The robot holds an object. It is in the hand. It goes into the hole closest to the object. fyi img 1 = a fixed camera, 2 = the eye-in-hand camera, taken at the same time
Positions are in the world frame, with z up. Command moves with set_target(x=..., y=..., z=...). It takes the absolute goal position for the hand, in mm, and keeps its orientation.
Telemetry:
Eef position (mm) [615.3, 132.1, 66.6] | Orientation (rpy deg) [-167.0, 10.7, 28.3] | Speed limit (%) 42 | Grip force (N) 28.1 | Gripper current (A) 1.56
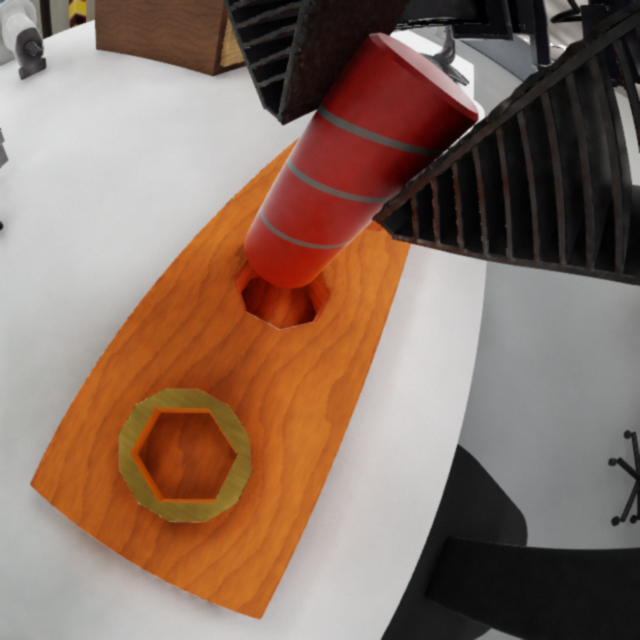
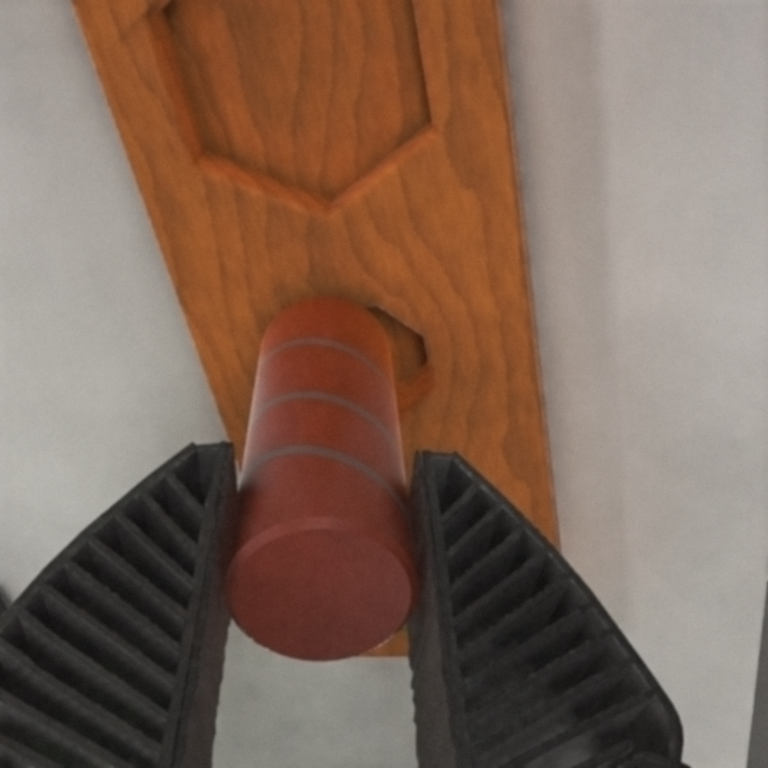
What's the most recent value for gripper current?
1.56 A

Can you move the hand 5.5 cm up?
set_target(x=615.3, y=132.1, z=121.6)
